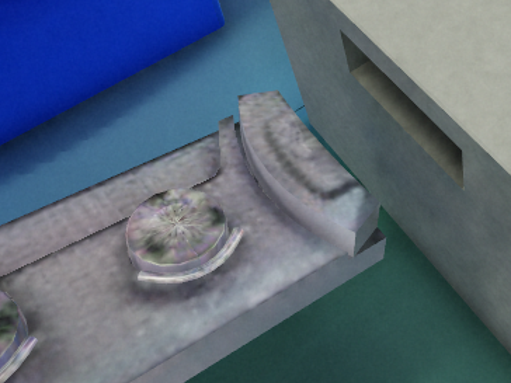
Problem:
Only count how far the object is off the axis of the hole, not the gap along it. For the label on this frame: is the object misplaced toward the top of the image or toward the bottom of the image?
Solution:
Bottom

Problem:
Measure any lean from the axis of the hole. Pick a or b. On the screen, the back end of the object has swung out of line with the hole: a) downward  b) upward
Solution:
b

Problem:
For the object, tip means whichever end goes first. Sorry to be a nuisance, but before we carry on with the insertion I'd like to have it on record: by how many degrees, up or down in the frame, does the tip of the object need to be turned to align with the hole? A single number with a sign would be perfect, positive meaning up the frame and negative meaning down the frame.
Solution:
+6°

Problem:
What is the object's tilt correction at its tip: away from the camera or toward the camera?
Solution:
The tip needs 13° toward the camera.

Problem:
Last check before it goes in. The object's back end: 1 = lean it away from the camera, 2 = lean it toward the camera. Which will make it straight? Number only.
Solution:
1
